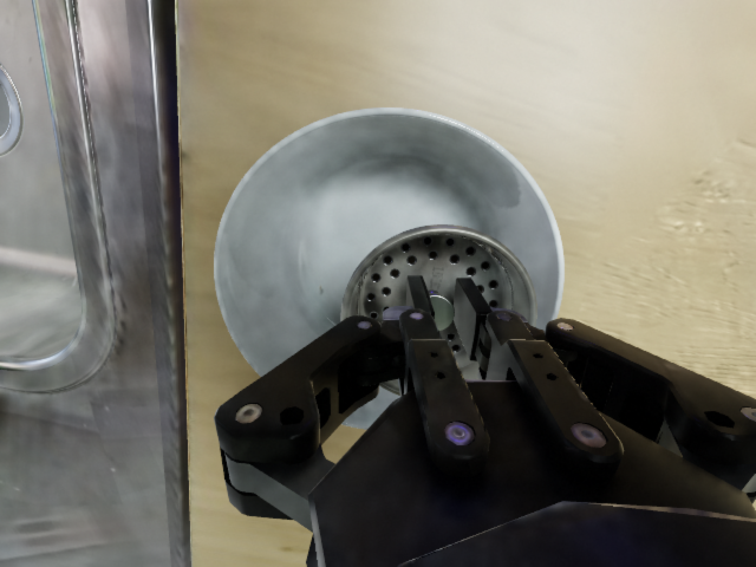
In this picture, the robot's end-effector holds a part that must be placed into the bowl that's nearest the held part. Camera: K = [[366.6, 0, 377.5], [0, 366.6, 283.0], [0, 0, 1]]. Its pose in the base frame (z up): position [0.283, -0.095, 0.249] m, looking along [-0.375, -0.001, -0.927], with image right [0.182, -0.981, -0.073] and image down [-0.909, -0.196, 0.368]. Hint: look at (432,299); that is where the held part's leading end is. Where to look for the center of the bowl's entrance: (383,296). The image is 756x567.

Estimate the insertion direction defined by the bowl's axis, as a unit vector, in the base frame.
[0.00, 0.00, -1.00]

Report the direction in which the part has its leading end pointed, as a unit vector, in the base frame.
[0.00, 0.03, -1.00]

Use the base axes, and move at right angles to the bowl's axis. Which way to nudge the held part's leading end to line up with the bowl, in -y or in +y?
+y

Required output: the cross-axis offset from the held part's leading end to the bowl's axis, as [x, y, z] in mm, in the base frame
[-9.4, 22.4, 0.0]

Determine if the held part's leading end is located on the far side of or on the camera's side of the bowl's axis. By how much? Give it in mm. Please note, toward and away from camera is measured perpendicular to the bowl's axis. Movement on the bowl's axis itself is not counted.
camera's side, 4 mm

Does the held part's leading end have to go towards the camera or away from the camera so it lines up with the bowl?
away

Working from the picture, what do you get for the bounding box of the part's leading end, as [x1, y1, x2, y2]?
[363, 231, 501, 358]

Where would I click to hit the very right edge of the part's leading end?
(502,298)

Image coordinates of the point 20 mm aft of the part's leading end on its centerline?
(436,319)

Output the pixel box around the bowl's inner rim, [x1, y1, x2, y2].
[220, 114, 559, 428]

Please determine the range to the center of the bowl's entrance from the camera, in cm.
18.9 cm

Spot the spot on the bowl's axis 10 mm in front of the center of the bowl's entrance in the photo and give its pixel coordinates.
(382,304)

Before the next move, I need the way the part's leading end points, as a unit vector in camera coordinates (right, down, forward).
[0.04, -0.37, 0.93]

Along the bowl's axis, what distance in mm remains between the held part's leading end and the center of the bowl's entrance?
13 mm

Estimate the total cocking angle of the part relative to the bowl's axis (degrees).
2 degrees
